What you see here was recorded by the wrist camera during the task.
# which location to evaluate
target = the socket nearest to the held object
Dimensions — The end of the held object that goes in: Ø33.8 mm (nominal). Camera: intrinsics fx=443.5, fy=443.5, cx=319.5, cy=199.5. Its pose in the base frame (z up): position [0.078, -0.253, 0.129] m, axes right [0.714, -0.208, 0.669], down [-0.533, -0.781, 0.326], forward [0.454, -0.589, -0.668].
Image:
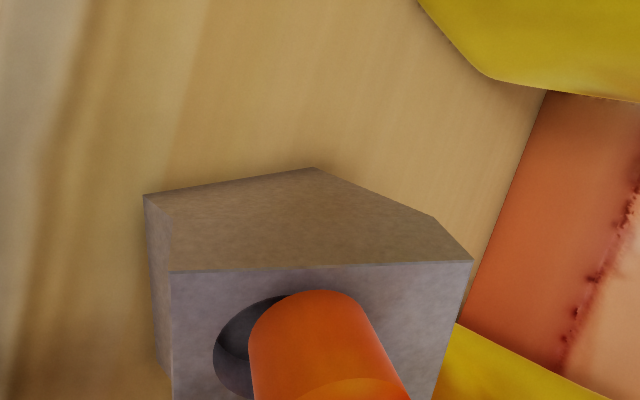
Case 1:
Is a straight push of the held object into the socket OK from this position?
No. Shift the held object 7.8 mm left and 1.7 mm to the far side. Then slide it straight in.
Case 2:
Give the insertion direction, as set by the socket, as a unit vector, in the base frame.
[0.46, -0.12, -0.88]
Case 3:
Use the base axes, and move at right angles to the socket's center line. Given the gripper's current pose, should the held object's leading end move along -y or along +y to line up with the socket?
-y
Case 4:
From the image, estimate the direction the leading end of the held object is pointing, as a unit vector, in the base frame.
[0.46, -0.12, -0.88]
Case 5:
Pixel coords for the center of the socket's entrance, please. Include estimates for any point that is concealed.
(282, 351)
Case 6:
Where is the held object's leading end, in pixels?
(309, 339)
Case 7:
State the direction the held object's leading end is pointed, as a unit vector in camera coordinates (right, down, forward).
[-0.23, -0.44, 0.87]
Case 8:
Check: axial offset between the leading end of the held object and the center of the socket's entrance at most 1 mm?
Yes
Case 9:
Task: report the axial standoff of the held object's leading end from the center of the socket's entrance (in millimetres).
0.3
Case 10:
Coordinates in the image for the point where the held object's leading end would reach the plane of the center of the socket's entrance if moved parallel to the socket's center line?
(309, 338)
